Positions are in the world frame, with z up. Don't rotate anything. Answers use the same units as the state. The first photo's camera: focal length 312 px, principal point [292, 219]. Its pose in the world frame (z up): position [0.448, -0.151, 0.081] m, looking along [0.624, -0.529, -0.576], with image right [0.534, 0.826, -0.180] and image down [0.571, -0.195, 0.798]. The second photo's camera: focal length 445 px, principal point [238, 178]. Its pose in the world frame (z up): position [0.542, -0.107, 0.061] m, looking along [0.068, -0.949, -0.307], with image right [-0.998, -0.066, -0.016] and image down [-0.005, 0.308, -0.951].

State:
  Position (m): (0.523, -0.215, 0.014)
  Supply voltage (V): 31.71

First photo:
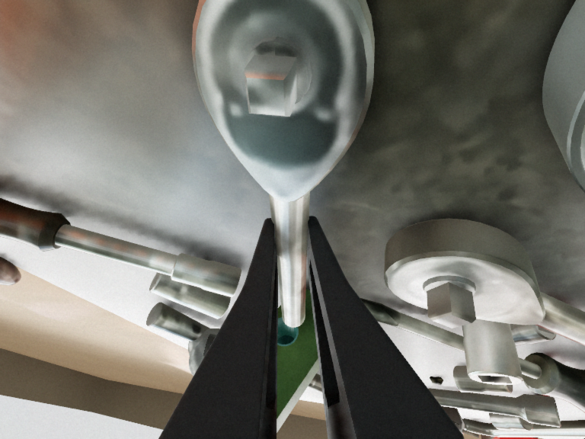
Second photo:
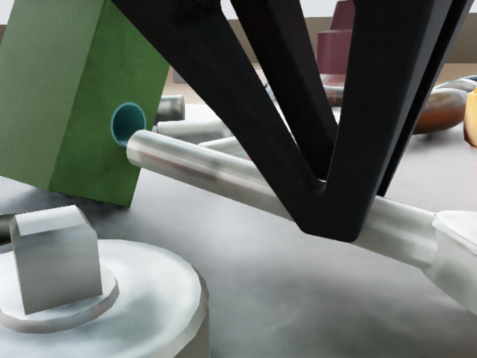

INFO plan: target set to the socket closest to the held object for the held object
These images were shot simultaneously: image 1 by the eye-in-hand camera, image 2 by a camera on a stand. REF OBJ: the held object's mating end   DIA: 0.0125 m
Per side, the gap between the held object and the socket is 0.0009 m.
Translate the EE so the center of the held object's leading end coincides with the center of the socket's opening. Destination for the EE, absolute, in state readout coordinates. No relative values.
(0.528, -0.223, 0.020)
